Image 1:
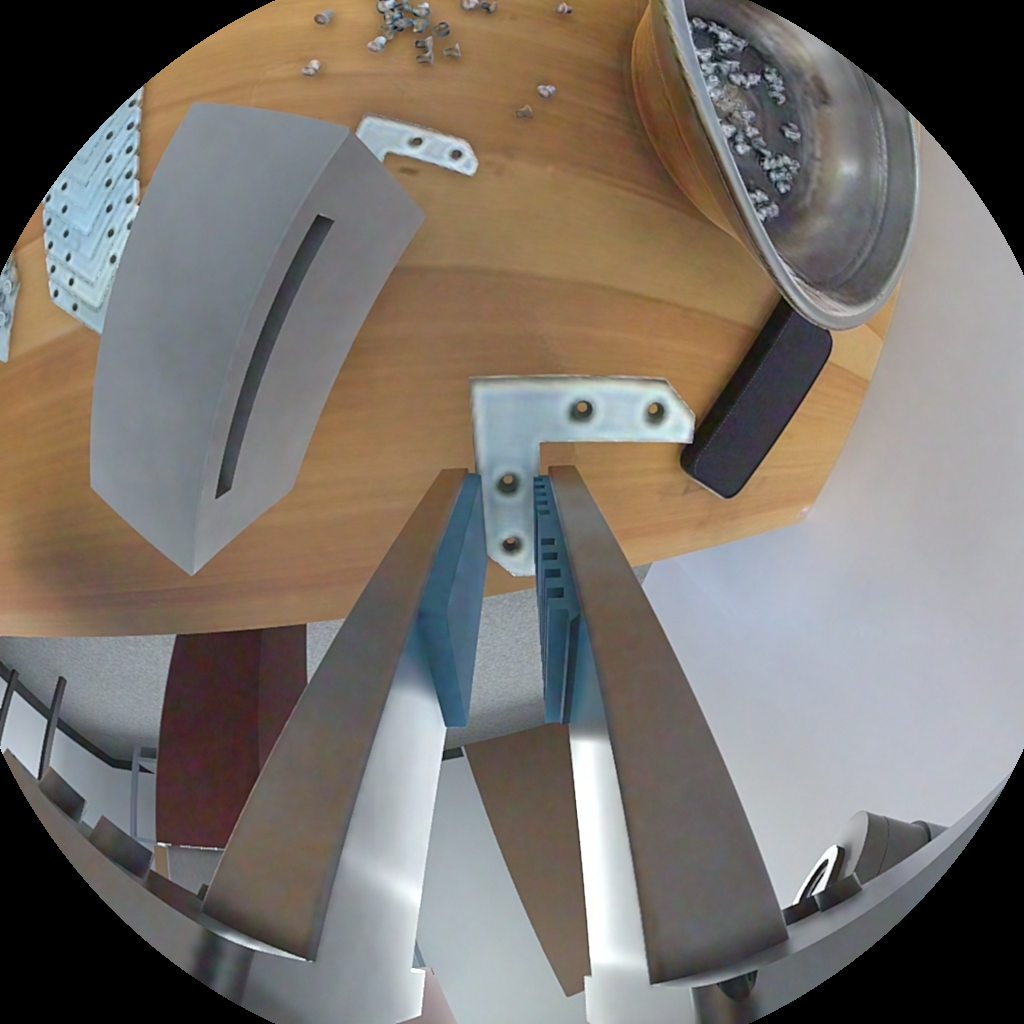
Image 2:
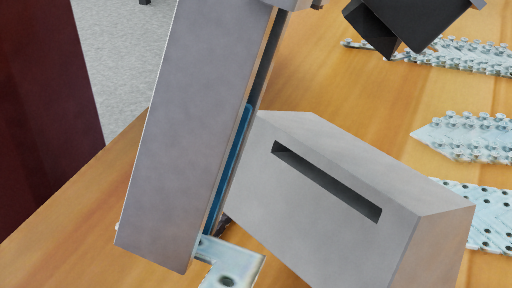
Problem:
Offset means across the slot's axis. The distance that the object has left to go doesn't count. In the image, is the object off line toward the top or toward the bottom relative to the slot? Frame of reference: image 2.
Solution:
Toward the bottom
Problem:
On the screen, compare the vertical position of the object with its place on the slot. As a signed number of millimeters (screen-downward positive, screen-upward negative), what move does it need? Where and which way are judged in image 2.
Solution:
-23.0 mm
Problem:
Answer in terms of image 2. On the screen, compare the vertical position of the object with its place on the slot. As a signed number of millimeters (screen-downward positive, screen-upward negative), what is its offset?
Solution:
+23.0 mm
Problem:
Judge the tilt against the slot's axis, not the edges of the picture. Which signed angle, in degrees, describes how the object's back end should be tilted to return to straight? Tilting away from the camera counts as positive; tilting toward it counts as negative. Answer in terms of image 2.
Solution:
-9°
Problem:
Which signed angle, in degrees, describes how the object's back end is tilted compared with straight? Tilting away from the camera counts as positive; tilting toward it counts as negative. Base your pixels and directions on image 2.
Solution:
+9°
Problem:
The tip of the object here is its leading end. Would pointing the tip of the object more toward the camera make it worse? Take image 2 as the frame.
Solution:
Yes
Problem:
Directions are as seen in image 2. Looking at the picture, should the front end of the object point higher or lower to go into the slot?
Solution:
higher
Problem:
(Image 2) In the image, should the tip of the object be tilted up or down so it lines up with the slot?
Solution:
up
